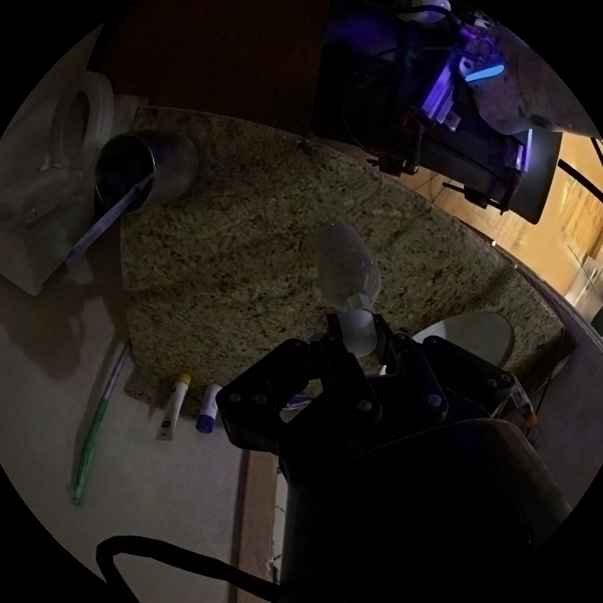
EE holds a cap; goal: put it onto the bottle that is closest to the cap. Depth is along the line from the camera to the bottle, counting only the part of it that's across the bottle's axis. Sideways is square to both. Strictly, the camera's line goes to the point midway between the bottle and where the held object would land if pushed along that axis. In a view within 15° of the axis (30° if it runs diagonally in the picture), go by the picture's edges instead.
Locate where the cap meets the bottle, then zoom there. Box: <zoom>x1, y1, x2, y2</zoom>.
<zoom>320, 280, 420, 380</zoom>
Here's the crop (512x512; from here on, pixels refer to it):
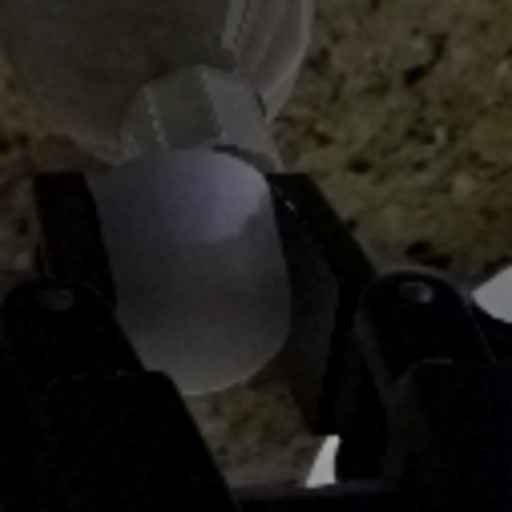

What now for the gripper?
Tilt the cap's tail end 4° right and 8° to the near side, pivoting on its leading end. Move the cap 6.6 mm right and 3.8 mm to the far side. Then guide it straight on.
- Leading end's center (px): (173, 216)
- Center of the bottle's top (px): (216, 199)
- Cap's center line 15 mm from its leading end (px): (187, 303)
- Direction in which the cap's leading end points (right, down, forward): [0.02, -0.70, 0.71]
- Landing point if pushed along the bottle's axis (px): (167, 194)
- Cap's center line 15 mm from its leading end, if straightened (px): (192, 290)
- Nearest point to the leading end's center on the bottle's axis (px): (223, 222)
